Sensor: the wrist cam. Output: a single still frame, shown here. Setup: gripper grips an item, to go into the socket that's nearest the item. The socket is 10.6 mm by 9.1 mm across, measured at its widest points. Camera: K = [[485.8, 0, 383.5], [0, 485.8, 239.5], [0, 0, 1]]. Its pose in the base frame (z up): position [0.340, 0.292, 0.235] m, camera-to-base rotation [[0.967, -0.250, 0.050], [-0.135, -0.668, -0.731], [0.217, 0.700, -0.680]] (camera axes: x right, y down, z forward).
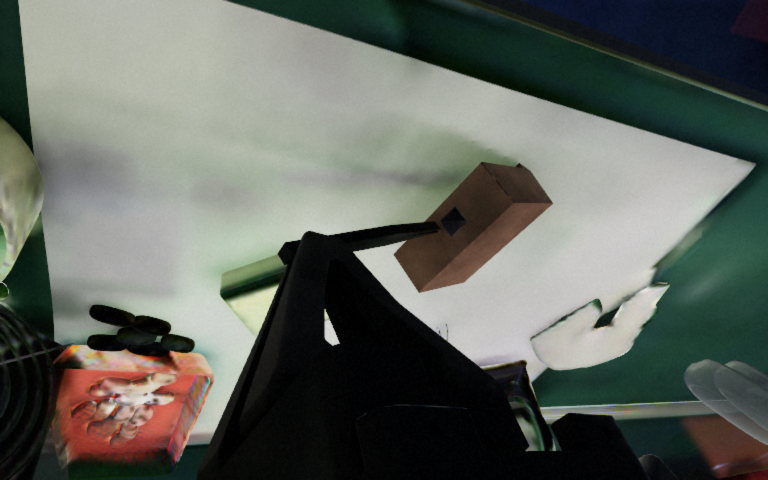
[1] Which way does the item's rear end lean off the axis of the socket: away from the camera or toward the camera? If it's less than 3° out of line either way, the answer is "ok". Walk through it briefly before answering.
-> If it were straight, the item would be seen about 33° from end-on
It's seen about 33° from end-on
Its rear end leans 33 - 33 = 0°
Answer: ok
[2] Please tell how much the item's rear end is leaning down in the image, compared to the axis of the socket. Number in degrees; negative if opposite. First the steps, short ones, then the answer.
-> Leading end at [436, 226]
50 mm back along its center line: [368, 238]
If it were straight, that would be at [366, 230]
The difference has a component of 8.3 px down in the image
At about 2.53 px/mm, that's 8.3 / 2.53 = 3.3 mm
Its rear end leans asin(3.3 / 50) = 4° that way, so its leading end points up in the image
Answer: 4
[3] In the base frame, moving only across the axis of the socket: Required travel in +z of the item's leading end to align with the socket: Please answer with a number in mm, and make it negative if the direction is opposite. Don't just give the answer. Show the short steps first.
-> Move down in the image ≈ -2.2 mm, along [-0.20, -0.69, 0.69]
Move away from the camera ≈ -8.5 mm, along [-0.72, -0.37, -0.59]
z: -2.2 × 0.69 + -8.5 × -0.59 = 3.5 mm
Answer: 3.5
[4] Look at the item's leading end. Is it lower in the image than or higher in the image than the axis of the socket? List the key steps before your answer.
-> Leading end at [436, 226], socket at [453, 221]
Gap along the axis ≈ 1.7 mm
Pushed straight in, it lands at [438, 226]
Its miss has a component of 4.6 px down in the image
Scale that way ≈ 2.12 px/mm
Offset = 4.6 / 2.12 = 2.2 mm
Answer: Lower
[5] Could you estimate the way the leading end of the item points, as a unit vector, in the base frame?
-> [0.67, -0.57, -0.47]
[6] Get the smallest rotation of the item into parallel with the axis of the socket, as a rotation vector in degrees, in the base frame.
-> [-3, -2, -2]
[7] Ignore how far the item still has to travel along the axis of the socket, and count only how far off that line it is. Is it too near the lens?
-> No
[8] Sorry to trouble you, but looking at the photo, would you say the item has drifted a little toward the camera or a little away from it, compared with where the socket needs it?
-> away
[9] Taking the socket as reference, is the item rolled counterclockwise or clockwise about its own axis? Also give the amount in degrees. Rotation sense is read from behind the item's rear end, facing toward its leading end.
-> Counterclockwise, 1°
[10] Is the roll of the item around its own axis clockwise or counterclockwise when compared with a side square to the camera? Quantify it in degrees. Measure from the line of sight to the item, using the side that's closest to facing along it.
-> Counterclockwise, 32°
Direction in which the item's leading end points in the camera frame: [0.62, -0.12, 0.78]
